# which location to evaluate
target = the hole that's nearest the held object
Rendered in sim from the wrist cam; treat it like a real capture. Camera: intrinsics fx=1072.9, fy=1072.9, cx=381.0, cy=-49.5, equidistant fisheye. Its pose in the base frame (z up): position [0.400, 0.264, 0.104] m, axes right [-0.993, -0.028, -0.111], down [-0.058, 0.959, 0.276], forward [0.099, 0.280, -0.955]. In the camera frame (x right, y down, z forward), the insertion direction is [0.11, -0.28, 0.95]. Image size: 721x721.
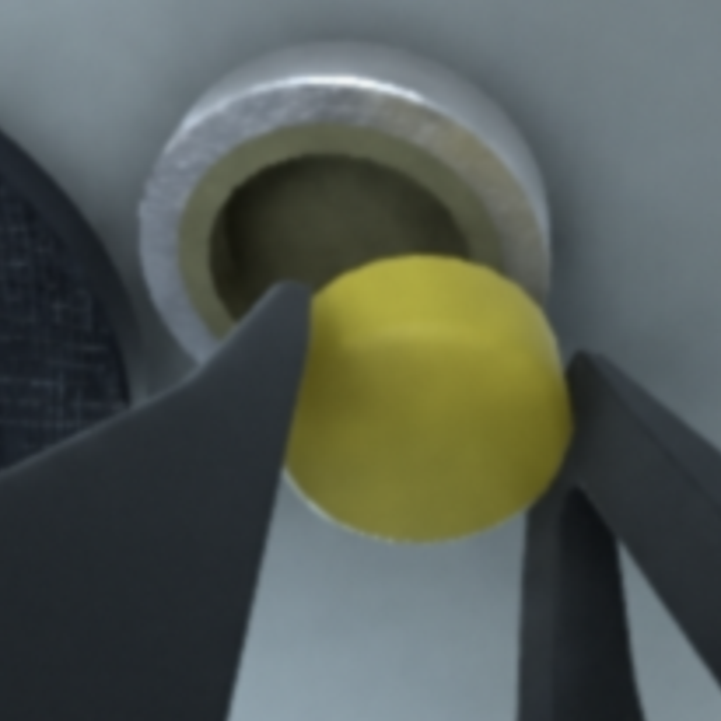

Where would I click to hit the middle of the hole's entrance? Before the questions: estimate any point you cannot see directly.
(337, 271)
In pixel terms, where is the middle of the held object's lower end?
(420, 374)
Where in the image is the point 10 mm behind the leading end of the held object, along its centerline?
(422, 432)
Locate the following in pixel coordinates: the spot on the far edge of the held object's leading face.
(397, 475)
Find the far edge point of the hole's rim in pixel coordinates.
(320, 372)
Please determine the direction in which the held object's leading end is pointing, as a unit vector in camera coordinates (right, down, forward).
[0.02, -0.22, 0.98]
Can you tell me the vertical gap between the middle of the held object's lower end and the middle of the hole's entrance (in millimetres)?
11
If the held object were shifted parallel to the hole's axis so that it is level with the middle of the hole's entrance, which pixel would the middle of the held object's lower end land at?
(428, 312)
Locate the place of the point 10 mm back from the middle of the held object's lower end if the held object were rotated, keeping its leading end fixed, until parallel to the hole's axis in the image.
(412, 436)
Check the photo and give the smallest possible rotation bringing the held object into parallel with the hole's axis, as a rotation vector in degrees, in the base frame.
[-4, 5, 0]
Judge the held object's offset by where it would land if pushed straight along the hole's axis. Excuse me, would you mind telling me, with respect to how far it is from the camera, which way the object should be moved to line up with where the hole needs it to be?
Nearer the camera
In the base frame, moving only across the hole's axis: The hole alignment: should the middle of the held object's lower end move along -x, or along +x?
+x
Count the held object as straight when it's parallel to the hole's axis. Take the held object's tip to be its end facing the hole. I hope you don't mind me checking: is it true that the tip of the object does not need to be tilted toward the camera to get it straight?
No
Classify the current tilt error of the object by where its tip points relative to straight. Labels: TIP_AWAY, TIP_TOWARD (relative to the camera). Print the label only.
TIP_AWAY
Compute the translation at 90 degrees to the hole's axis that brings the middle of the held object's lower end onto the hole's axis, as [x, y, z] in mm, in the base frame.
[10.4, -4.7, 0.0]
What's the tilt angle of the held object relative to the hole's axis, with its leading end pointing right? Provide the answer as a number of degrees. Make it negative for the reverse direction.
-5
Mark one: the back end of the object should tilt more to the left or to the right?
left
